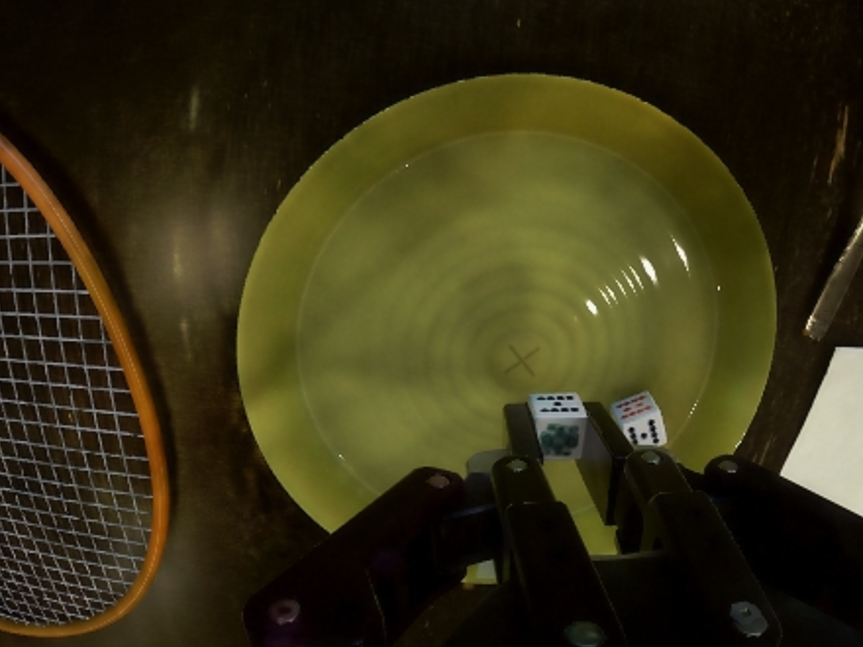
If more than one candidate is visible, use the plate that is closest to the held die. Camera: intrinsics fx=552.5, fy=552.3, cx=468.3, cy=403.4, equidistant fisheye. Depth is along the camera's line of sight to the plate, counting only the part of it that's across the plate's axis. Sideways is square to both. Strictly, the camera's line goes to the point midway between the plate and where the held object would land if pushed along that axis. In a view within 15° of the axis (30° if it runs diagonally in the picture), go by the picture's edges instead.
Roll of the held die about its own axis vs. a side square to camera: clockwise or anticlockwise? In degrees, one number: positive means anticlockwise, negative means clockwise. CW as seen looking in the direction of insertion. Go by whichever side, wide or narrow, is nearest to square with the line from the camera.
-20
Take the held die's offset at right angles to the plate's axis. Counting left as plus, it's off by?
-1 mm
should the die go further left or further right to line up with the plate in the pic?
further left
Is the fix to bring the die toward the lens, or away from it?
Toward the lens, 10 mm.
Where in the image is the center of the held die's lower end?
[550, 414]
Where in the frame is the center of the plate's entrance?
[529, 377]
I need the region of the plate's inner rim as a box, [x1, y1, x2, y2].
[248, 86, 764, 573]
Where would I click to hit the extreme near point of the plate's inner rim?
[396, 117]
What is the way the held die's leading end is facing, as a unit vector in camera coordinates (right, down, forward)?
[-0.03, -0.50, 0.86]
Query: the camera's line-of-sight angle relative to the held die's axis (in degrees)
33°
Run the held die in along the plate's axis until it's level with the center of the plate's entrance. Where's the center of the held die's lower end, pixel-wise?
[544, 399]
